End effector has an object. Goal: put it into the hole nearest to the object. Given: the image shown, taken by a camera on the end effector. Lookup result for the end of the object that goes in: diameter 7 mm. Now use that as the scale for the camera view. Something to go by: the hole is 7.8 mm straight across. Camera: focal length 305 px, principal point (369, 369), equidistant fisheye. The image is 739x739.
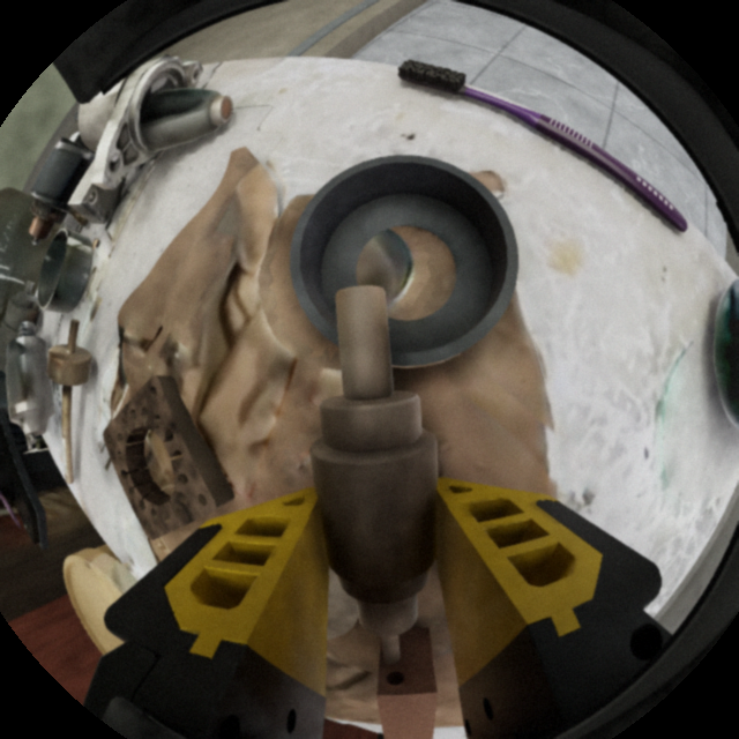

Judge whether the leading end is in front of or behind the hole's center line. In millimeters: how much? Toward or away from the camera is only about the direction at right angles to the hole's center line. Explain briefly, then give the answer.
Leading end at (392, 658), hole at (395, 678)
Gap along the axis ≈ 1.6 mm
Pushed straight in, it lands at (392, 660)
Its miss has a component of 17.7 px away from the viewer
Scale that way ≈ 1.64 px/mm
Offset = 17.7 / 1.64 = 10.8 mm
Final answer: 10.8 mm behind
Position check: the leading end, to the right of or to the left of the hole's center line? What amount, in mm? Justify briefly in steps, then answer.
Leading end at (392, 658), hole at (395, 678)
Gap along the axis ≈ 1.6 mm
Pushed straight in, it lands at (392, 660)
Its miss has a component of 1.8 px to the left
Scale that way ≈ 2.4 px/mm
Offset = 1.8 / 2.4 = 0.8 mm
Final answer: 0.8 mm left
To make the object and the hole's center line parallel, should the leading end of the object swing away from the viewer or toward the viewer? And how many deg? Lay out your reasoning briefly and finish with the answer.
If it were straight, the object would be seen about 38° from end-on
It's seen about 33° from end-on
Its tail end leans 38 - 33 = 5° toward the viewer, so its leading end points away from the viewer
Final answer: 5 degrees toward
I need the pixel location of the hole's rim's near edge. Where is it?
(396, 685)
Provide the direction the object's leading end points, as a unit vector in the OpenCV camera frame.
[0.08, 1.00, 0.05]
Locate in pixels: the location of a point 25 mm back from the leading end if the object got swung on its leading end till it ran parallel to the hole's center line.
(388, 623)
